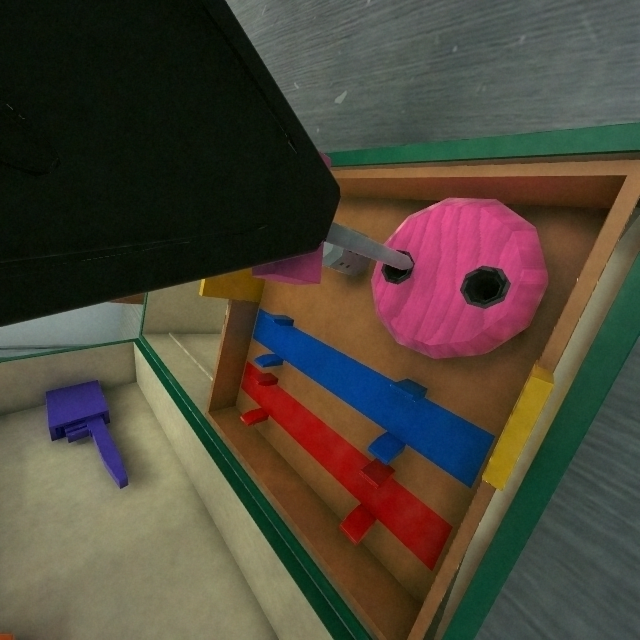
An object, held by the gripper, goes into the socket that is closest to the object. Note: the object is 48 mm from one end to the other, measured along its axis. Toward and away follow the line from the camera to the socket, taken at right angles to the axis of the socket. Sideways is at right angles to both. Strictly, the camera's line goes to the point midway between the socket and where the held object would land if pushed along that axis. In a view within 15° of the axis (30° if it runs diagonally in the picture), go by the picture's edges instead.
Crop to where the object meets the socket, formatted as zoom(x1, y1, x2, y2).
zoom(320, 210, 470, 360)
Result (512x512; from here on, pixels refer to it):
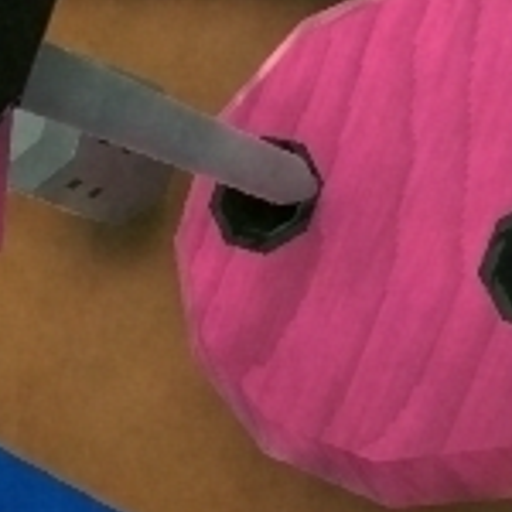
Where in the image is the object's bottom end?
(309,189)
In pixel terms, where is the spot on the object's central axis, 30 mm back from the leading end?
(74,92)
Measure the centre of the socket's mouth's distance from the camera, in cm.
8.4 cm
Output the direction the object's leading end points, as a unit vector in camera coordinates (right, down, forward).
[0.71, 0.05, 0.70]
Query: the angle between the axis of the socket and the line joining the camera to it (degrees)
28°
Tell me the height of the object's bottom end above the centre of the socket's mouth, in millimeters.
1.7 mm
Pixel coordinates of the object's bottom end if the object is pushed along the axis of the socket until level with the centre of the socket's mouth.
(317,193)
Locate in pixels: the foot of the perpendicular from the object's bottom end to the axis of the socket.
(254,191)
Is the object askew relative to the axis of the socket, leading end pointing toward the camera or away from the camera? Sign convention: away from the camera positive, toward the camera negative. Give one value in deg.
-4
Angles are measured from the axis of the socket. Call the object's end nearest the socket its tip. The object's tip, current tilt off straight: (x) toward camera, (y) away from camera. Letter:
x
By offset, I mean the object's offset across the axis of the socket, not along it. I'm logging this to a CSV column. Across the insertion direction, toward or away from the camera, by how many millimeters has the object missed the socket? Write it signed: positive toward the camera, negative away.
4.5
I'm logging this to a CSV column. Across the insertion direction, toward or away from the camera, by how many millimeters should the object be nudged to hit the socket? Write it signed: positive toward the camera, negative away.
-4.5
